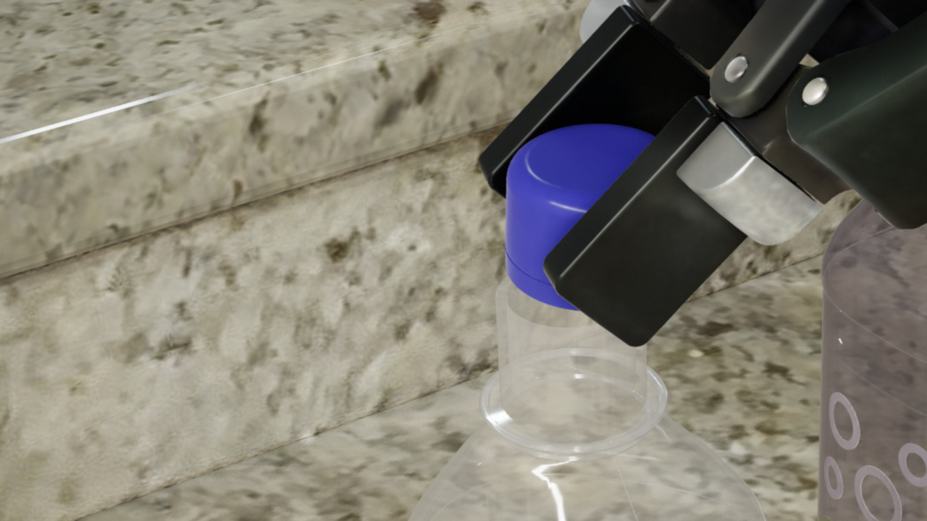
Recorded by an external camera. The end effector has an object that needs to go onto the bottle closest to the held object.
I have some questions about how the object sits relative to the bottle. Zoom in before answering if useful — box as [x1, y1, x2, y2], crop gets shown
[440, 120, 760, 440]
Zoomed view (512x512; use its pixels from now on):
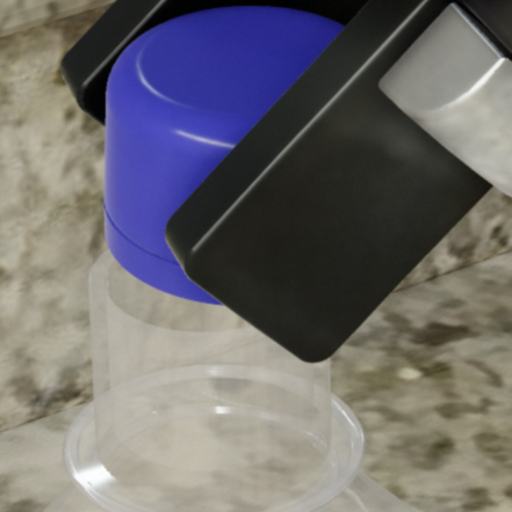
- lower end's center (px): [250, 230]
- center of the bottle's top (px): [208, 278]
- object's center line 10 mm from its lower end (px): [250, 146]
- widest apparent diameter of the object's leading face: 292 px
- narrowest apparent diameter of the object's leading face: 152 px
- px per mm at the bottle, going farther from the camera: 4.8
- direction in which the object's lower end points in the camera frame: [0.03, 0.85, 0.52]
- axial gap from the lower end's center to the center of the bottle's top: 8.5 mm
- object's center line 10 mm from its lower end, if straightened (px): [248, 145]
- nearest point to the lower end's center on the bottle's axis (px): [205, 208]
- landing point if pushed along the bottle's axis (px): [252, 301]

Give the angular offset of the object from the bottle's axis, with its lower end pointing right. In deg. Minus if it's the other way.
-1.0

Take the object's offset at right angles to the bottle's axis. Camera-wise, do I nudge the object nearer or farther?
farther

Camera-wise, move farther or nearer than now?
Farther

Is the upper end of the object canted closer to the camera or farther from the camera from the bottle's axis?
closer

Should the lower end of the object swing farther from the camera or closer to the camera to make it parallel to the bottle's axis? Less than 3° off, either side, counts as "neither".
neither
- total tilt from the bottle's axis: 1.9°
